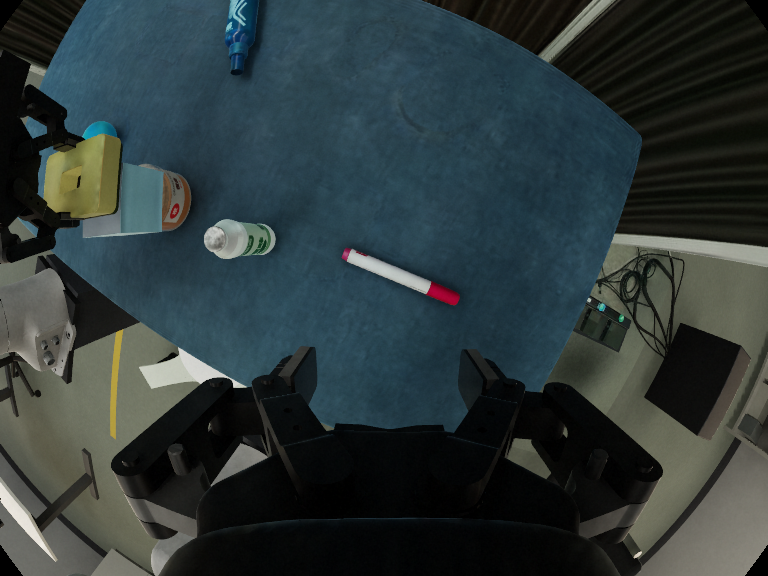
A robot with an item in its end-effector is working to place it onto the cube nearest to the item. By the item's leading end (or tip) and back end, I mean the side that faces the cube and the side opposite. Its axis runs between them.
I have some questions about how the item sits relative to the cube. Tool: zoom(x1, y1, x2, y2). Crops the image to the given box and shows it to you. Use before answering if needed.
zoom(10, 100, 170, 260)
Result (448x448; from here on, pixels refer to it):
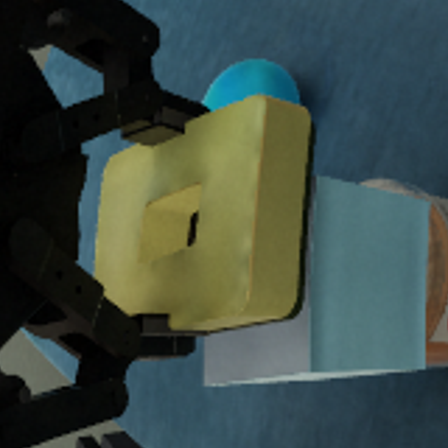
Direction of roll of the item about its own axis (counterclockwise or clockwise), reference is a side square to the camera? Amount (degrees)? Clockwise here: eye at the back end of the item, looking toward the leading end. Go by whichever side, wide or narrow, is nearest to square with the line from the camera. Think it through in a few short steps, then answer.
Across its leading end, its midline runs from (215, 333) to (228, 145)
Square to the camera, that would run from (205, 333) to (238, 143)
So it's rolled about 12° counterclockwise
Answer: Counterclockwise, 12 deg
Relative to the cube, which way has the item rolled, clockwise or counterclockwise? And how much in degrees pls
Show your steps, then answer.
Across its leading end, its midline runs from (215, 333) to (228, 145)
Matched to the cube, that would run from (215, 333) to (227, 145)
So it's rolled about 1° clockwise
Answer: Clockwise, 1 deg
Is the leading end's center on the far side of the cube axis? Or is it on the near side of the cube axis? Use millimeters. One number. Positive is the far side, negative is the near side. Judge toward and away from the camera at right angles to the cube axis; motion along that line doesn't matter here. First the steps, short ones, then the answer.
Leading end at (219, 237), cube at (252, 284)
Gap along the axis ≈ 17.0 mm
Pushed straight on, it lands at (252, 241)
Its miss has a component of 7.3 px to the far side
Scale that way ≈ 1.48 px/mm
Offset = 7.3 / 1.48 = 4.9 mm
Answer: 4.9
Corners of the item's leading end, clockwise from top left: (154, 173), (322, 113), (306, 319), (143, 346)
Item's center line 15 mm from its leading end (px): (189, 234)
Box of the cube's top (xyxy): [202, 172, 317, 387]
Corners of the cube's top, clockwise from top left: (208, 206), (317, 172), (309, 373), (202, 387)
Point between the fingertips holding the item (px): (194, 233)
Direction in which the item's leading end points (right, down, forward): [0.01, -0.16, 0.99]
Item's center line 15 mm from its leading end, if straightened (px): (188, 234)
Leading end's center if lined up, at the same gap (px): (220, 282)
